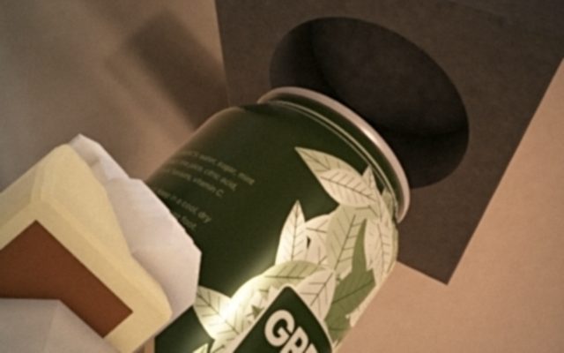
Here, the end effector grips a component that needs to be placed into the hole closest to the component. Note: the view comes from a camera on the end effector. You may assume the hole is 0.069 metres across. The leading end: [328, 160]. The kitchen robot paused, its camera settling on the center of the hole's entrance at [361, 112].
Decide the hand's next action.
Swing the component's rear end 5° to the right and 5° nearer to the camera, pivoting on its leading end. Then guide it straight in.
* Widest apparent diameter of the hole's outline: 218 px
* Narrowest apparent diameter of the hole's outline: 148 px
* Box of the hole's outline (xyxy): [269, 16, 469, 189]
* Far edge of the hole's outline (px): [326, 163]
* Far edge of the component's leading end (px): [306, 194]
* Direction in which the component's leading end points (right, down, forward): [0.60, -0.67, 0.44]
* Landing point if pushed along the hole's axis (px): [361, 112]
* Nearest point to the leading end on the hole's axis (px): [328, 160]
